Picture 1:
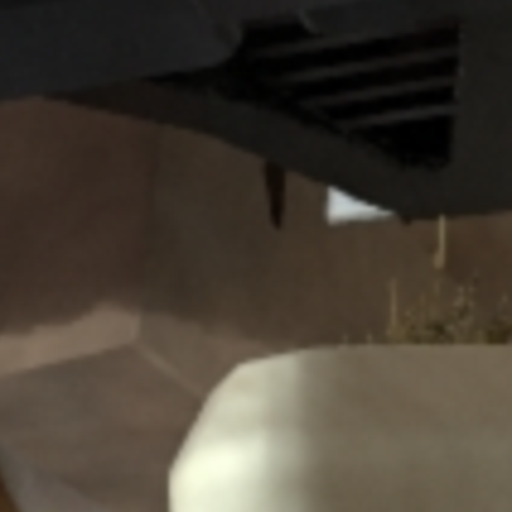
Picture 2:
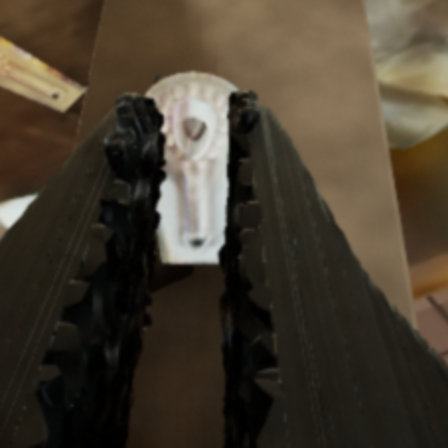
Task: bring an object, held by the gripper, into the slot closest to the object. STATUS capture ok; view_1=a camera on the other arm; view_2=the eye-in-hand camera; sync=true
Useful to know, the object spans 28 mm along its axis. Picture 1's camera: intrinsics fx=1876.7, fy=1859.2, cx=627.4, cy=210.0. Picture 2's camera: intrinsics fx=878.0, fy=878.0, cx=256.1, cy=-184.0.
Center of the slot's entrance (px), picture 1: (274, 172)
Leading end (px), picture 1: (329, 191)
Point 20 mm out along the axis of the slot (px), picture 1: (422, 133)
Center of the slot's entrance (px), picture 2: (136, 278)
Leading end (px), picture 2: (197, 260)
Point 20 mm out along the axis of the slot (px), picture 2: (129, 177)
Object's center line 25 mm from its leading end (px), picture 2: (193, 98)
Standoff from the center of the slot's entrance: 10.3 mm
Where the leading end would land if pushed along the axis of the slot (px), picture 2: (198, 310)
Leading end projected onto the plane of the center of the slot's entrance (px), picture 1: (251, 211)
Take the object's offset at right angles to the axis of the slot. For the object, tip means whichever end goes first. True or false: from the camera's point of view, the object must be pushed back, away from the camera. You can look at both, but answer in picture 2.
True
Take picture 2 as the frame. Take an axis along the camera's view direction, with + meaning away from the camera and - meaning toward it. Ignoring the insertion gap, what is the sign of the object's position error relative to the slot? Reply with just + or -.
-
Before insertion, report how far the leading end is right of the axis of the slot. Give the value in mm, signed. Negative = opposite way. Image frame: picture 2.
7.5
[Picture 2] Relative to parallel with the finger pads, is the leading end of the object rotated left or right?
Right
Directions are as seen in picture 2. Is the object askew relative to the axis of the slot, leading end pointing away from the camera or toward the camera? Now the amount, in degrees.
Toward, 6°
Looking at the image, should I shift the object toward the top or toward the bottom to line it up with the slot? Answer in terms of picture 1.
Shift it toward the top of the image.
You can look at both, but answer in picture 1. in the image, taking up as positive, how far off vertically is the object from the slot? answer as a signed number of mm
-3.8 mm
